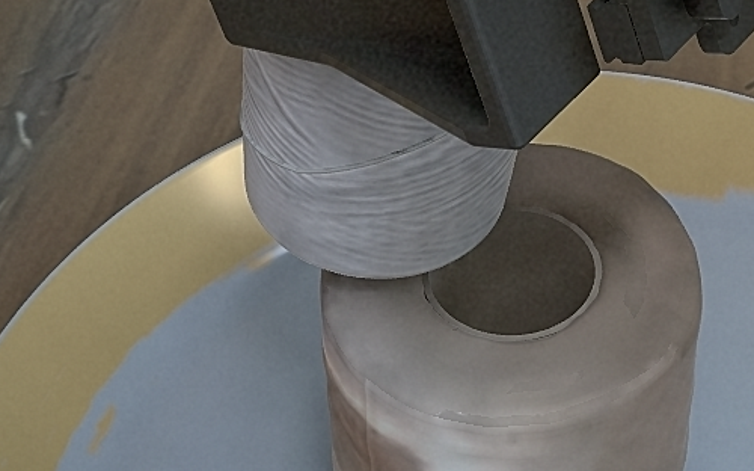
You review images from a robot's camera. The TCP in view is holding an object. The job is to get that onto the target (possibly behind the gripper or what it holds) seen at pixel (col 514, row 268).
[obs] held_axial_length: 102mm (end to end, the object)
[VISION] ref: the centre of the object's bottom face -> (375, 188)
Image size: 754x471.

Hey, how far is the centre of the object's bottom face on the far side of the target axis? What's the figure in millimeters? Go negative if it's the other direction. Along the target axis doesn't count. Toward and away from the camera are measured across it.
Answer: 15.8

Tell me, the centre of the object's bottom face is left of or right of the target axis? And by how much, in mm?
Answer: 25.4 mm left

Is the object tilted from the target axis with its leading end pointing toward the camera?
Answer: No

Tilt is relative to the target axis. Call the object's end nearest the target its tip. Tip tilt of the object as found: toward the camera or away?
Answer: As found, the tip is tilted 2° away from the camera.

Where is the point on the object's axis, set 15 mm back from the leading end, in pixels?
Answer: (382, 132)

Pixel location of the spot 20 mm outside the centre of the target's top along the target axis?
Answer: (515, 192)

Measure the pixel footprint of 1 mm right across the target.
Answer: 5.4

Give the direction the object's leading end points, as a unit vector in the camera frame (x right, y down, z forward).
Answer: [-0.18, 0.74, 0.64]

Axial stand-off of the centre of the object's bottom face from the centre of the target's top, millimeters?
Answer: 6.5 mm

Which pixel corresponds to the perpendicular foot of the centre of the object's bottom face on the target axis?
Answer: (514, 244)

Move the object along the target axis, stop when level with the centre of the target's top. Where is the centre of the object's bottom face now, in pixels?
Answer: (377, 212)

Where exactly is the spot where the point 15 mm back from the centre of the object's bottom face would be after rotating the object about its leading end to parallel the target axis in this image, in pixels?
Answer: (372, 131)

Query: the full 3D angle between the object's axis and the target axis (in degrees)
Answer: 7
